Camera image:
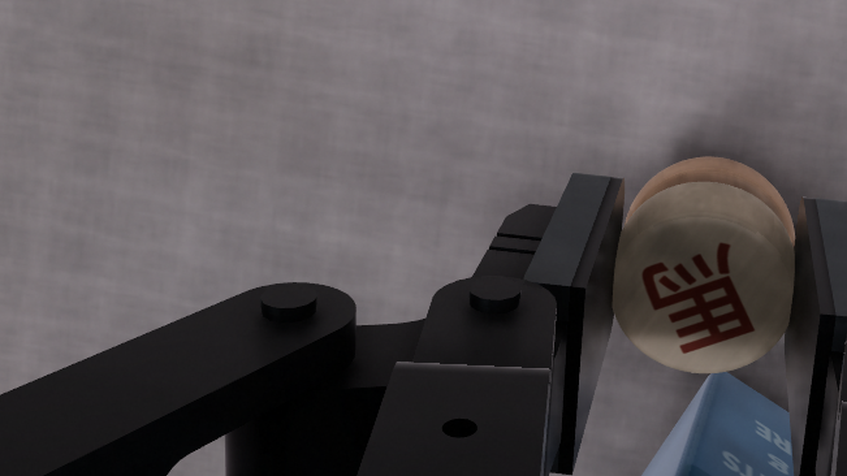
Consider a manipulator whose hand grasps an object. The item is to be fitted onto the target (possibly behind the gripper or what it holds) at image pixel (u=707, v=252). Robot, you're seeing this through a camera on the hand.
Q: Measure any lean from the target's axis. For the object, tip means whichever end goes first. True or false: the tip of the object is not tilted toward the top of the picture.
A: False
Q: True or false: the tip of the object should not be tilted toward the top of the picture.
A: True
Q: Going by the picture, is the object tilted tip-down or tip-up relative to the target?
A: tip-up
